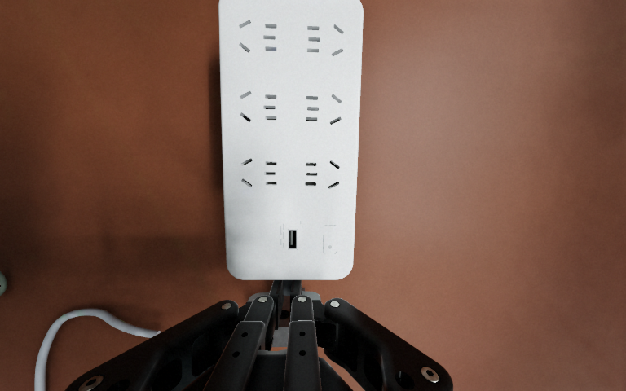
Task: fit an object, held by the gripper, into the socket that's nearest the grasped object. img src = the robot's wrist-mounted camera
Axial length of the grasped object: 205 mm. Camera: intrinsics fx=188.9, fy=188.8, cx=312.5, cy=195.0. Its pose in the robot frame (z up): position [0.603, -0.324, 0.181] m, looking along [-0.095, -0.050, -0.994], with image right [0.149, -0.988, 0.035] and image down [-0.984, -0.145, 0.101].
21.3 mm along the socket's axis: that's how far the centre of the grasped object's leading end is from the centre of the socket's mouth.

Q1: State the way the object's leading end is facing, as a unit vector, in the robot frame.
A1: [-0.99, -0.13, -0.01]
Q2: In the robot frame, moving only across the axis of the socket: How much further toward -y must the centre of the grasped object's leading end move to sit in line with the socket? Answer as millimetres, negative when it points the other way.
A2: -5
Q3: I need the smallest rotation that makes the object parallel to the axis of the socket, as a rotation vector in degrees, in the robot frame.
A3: [0, 1, -1]
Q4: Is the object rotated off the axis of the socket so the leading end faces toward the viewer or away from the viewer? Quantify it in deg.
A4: Away, 0.6°
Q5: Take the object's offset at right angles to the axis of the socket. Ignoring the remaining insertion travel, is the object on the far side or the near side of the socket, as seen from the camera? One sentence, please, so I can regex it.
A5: It is on the near side.
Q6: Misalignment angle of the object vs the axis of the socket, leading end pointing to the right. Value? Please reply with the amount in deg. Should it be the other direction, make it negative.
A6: 1.0
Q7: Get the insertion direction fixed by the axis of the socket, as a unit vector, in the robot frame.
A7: [-0.99, -0.12, 0.00]
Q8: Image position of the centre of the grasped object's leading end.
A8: (288, 292)
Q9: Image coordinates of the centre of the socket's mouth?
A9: (282, 314)
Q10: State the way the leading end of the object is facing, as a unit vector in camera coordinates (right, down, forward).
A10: [-0.02, 0.99, 0.11]
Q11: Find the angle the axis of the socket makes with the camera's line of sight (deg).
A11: 52.1°
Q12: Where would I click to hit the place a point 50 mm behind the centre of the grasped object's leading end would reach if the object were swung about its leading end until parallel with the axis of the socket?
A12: (289, 229)
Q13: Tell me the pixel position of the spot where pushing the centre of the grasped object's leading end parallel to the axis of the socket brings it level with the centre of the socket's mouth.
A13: (287, 318)
